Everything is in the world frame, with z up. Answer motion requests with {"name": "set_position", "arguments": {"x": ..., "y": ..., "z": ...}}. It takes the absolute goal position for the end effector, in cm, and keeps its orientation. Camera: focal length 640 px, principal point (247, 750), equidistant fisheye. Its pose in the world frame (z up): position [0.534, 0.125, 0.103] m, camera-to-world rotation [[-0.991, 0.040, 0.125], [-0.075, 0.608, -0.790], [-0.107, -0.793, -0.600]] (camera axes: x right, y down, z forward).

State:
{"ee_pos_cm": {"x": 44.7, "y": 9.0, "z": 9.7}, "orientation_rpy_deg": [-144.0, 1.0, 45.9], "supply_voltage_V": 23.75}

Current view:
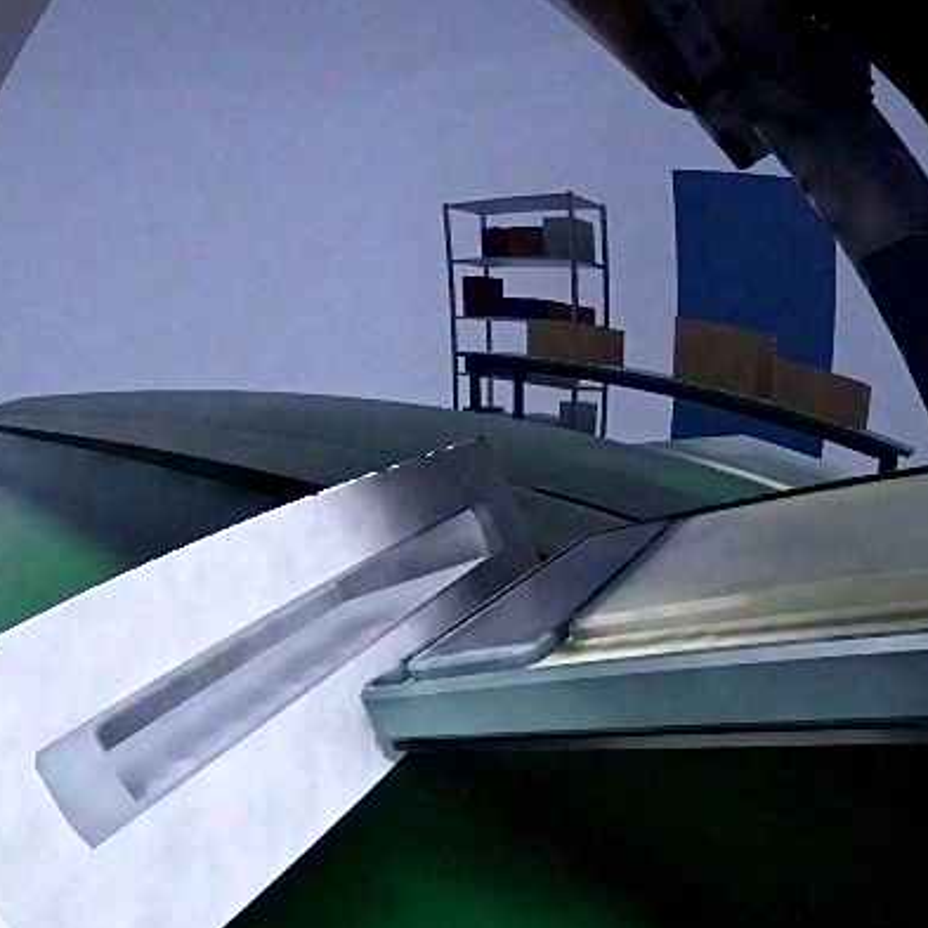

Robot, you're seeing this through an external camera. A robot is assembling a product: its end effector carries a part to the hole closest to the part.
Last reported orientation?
[-144.0, 1.0, 45.9]
